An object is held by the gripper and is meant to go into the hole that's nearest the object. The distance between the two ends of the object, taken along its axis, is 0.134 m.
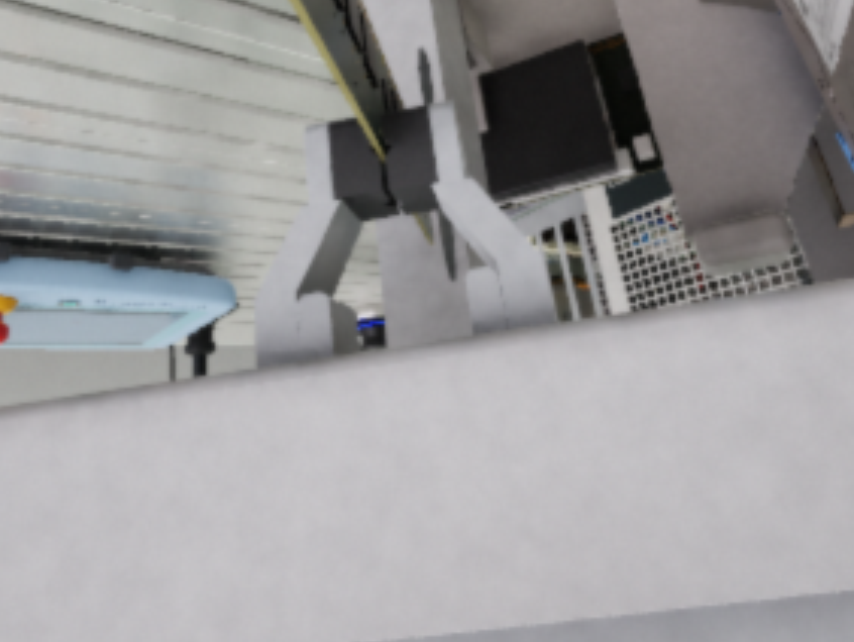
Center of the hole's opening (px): (446, 229)
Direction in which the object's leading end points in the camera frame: [0.15, 0.34, 0.93]
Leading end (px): (426, 198)
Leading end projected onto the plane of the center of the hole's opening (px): (436, 204)
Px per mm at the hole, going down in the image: 3.1
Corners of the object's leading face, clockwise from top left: (418, 156), (422, 156), (434, 241), (430, 242)
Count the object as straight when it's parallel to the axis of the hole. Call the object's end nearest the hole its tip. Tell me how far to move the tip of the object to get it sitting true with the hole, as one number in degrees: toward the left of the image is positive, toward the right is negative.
-16°
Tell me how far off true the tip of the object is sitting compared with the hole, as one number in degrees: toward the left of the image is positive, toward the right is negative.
16°
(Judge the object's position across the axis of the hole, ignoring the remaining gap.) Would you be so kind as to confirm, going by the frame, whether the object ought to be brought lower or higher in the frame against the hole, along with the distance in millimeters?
Lower, 8.3 mm
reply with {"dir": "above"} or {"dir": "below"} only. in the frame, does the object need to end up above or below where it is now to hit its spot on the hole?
{"dir": "below"}
